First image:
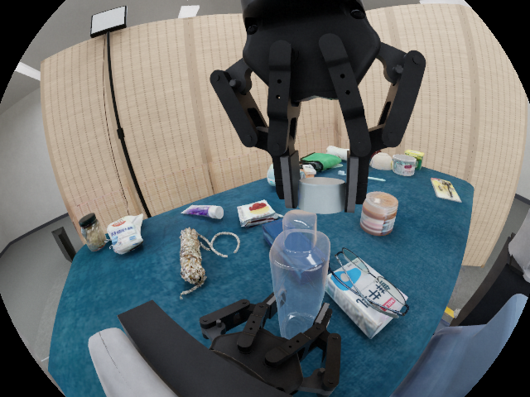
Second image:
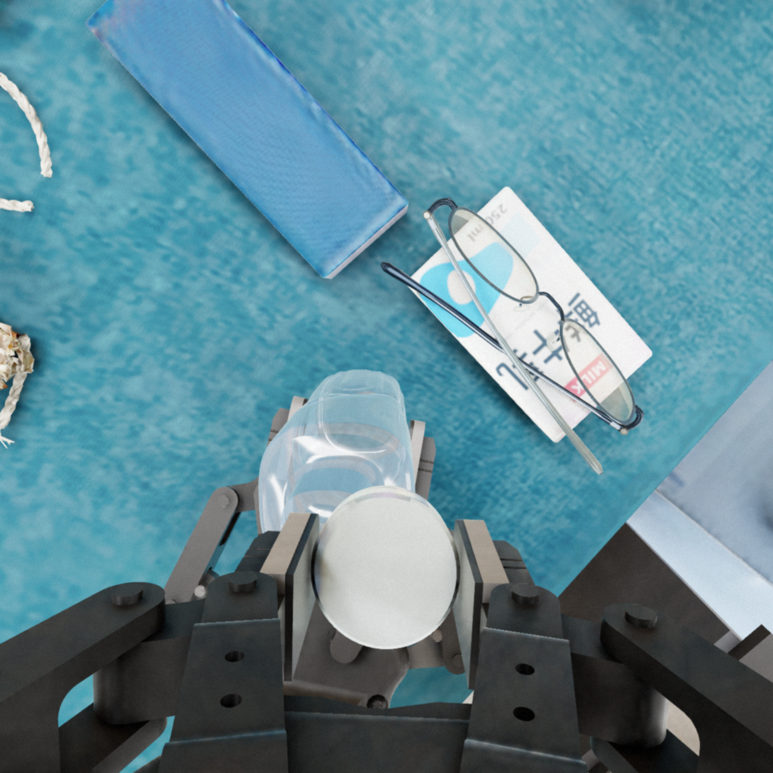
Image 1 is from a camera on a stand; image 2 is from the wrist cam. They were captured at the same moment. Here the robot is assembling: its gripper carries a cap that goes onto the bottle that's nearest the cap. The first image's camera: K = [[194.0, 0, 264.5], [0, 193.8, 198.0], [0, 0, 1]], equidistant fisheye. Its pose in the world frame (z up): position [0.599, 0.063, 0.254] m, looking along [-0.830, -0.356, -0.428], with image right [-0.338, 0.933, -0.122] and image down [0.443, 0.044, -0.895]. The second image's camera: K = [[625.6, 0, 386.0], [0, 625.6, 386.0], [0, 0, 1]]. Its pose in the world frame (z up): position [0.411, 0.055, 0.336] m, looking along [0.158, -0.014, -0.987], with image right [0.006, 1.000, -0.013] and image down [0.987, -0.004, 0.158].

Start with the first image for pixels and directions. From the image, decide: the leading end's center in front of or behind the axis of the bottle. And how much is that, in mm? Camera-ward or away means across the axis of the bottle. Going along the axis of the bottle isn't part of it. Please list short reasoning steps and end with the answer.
The first image: leading end at [321, 206], bottle at [299, 218]
The second image: leading end at [385, 554], bottle at [326, 537]
Let g be the gap along the axis, d the offset away from the first image's camera, and s the offset to the right in the first image
s ≈ 15.9 mm
In the first image it looks 7.7 mm out along the axis: 0.85 g + 0.53 d - 0.03 s = 7.7
In the second image it looks 0.4 mm out along the axis: 0.4 g - 0.84 d - 0.37 s = 0.4
Solving: g = 11.0 mm, d = -2.2 mm
Final answer: 2.2 mm in front
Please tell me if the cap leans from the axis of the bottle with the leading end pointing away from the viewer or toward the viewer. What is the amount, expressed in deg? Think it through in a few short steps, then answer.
If it were straight, the cap would be seen about 61° from end-on
It's seen about 74° from end-on
Its rear end leans 74 - 61 = 13° away from the viewer, so its leading end points toward the viewer
Final answer: 13 degrees toward
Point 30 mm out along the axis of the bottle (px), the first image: [297, 180]
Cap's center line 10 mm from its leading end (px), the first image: [321, 192]
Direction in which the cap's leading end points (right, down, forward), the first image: [0.03, 0.97, 0.25]
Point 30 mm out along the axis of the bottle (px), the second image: [312, 590]
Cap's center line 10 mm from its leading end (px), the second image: [385, 563]
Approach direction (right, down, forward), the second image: [0.01, -0.16, 0.99]
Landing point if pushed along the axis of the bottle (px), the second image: [386, 536]
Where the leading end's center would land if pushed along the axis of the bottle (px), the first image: [321, 219]
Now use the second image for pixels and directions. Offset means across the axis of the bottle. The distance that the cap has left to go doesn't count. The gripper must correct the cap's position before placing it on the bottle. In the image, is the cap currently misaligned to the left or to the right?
To the right
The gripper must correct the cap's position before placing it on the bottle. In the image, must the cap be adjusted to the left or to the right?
To the left
